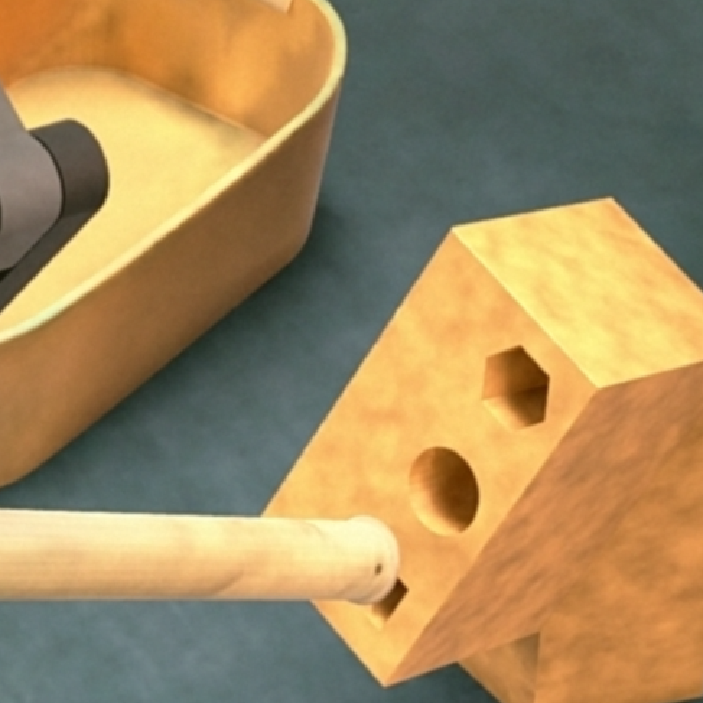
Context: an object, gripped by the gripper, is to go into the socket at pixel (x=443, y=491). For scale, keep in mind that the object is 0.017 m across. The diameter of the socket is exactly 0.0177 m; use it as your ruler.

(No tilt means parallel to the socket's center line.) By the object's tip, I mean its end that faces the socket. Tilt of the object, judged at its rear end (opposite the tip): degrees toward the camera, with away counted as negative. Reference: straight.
8.5°

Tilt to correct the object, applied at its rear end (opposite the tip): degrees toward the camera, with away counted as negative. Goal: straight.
-8.5°

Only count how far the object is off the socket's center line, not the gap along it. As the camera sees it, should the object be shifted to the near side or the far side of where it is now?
the near side

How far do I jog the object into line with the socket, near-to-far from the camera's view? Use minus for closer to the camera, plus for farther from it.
-6.2 mm
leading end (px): (363, 560)
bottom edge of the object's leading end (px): (371, 604)
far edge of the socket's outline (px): (410, 501)
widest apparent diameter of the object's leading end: 89 px
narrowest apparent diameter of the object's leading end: 73 px
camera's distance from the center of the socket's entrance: 61.7 cm
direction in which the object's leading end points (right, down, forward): [0.55, 0.05, 0.83]
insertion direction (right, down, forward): [0.62, -0.16, 0.77]
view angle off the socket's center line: 39.7 degrees
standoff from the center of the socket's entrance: 21.6 mm
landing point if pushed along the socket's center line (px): (432, 539)
